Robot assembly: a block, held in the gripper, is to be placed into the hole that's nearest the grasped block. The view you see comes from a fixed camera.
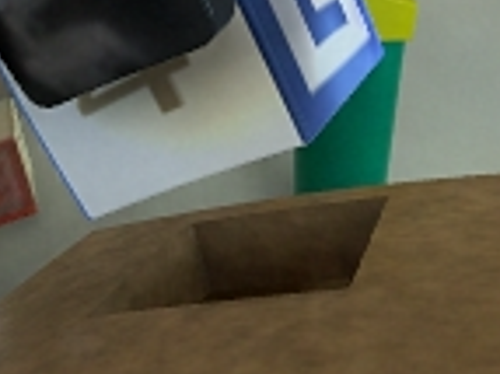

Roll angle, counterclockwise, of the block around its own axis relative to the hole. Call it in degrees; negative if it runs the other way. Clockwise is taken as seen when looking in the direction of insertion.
-8
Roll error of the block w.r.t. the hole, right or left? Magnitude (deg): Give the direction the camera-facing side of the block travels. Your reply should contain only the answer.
8° left
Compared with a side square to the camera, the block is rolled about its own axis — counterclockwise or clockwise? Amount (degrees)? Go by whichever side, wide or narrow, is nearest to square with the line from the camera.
31° clockwise
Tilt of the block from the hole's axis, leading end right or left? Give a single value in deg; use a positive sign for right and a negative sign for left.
13
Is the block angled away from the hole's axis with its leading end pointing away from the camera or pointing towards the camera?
Away
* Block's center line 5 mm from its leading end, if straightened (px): (234, 88)
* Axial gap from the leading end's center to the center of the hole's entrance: 14.8 mm
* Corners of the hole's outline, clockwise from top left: (84, 318), (188, 223), (389, 195), (349, 288)
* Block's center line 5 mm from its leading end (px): (224, 91)
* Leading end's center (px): (243, 128)
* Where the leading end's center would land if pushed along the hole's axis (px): (269, 242)
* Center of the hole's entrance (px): (250, 247)
